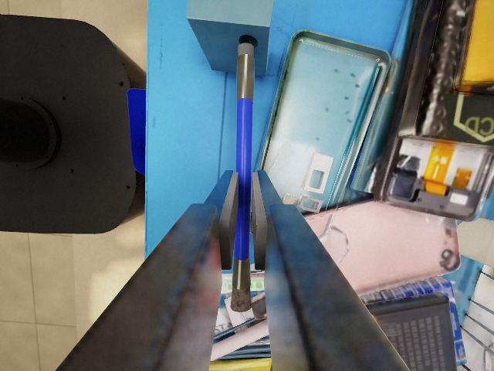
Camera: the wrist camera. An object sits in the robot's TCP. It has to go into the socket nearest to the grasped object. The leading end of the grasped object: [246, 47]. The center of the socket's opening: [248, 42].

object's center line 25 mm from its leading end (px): [245, 97]
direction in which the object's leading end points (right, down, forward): [0.02, -0.99, -0.10]
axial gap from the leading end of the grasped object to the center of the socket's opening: 7 mm
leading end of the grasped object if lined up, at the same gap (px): [246, 56]
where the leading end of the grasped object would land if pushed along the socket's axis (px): [248, 32]
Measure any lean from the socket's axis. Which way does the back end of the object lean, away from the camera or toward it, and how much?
Toward the camera, 2.8 degrees.
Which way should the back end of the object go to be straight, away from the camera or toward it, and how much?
Away from the camera, 2.8 degrees.
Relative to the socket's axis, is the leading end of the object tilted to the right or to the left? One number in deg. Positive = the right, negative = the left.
-7.1
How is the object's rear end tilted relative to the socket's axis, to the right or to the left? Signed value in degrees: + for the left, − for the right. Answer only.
-7.1
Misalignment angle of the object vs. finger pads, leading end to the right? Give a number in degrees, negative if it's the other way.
0.9
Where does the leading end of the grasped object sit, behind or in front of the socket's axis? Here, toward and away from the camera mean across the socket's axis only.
in front
